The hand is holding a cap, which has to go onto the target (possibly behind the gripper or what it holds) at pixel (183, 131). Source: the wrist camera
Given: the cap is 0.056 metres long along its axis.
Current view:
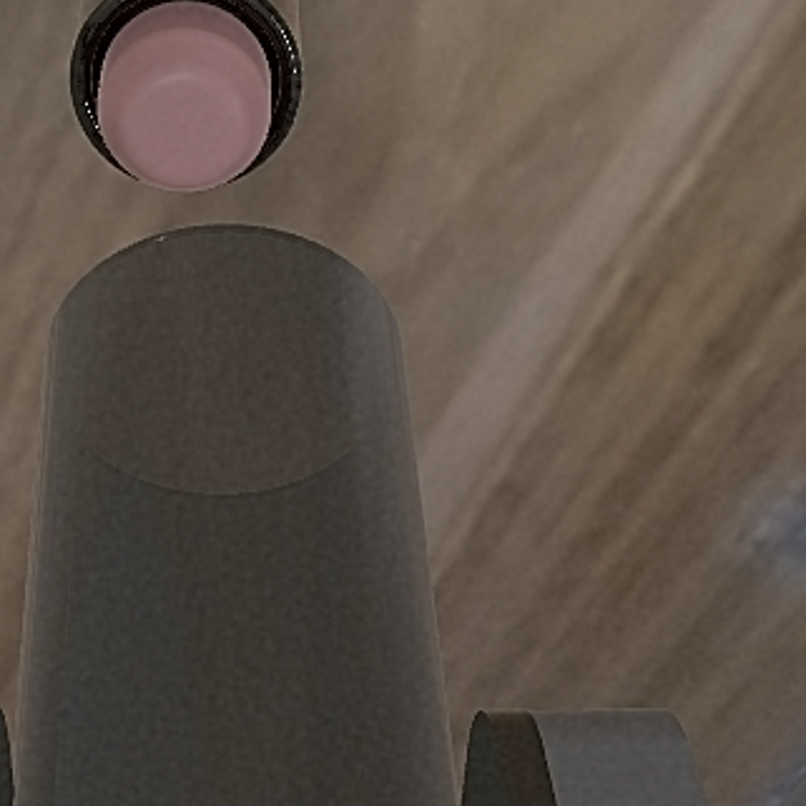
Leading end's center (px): (223, 370)
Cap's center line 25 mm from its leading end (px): (231, 759)
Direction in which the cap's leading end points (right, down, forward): [0.00, -0.73, 0.69]
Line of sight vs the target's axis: 26°
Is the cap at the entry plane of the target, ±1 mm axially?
No
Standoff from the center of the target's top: 29.3 mm
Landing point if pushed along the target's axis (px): (226, 123)
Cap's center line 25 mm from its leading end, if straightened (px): (218, 706)
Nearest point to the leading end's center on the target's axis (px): (168, 379)
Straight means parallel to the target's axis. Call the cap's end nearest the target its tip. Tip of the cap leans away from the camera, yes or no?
No
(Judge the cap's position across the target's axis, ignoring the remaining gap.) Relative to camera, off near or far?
Near
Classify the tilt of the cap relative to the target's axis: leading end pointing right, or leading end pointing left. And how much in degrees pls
Left, 2°
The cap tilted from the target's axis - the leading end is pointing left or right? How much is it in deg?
Left, 2°
